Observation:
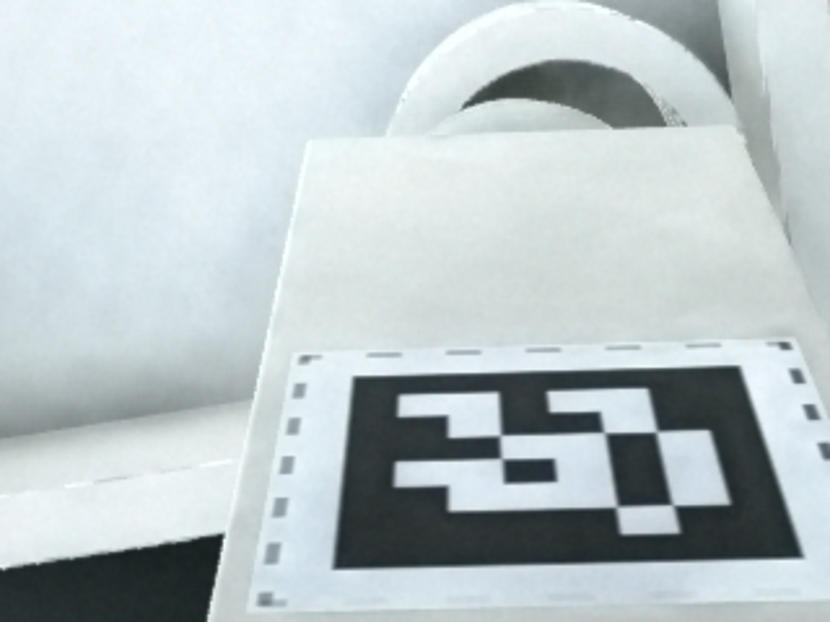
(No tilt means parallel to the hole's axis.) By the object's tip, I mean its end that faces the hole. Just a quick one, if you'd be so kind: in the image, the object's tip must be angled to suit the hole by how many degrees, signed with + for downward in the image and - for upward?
+12°

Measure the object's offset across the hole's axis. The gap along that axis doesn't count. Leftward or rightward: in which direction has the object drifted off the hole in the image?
Leftward

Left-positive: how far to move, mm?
-4.4 mm

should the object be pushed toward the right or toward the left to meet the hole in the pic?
toward the right
